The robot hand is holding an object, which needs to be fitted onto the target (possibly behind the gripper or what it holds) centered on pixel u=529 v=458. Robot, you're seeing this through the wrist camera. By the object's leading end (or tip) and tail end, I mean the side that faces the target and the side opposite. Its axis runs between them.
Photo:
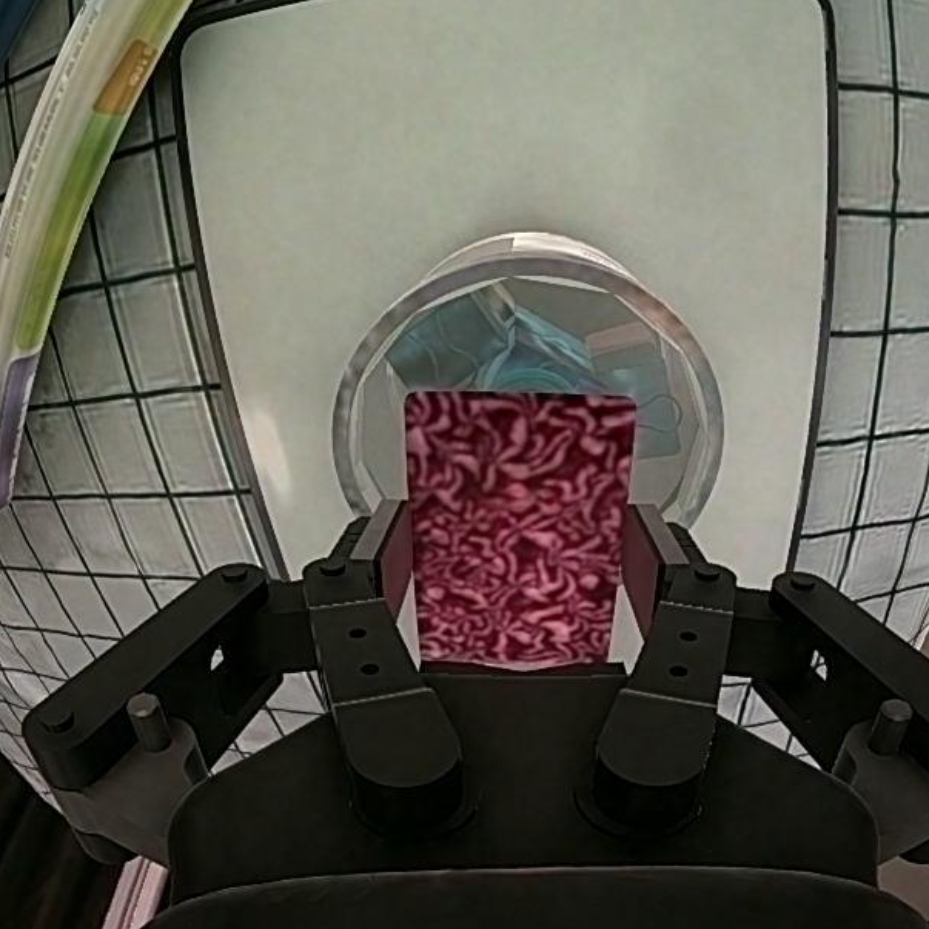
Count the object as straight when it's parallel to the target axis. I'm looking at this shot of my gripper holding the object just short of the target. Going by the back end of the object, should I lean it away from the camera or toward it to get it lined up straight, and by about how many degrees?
Away from the camera, 5°
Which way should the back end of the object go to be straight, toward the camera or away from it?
Away from the camera, by 5°.
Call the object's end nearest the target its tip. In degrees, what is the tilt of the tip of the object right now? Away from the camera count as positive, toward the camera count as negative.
+5°
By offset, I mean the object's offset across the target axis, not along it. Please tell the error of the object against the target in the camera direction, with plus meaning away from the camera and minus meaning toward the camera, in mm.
+24.2 mm
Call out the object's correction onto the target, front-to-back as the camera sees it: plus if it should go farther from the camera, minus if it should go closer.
-24.2 mm
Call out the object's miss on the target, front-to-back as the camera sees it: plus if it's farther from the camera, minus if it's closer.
+24.2 mm
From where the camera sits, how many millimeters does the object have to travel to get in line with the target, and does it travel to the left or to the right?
4.7 mm, to the right
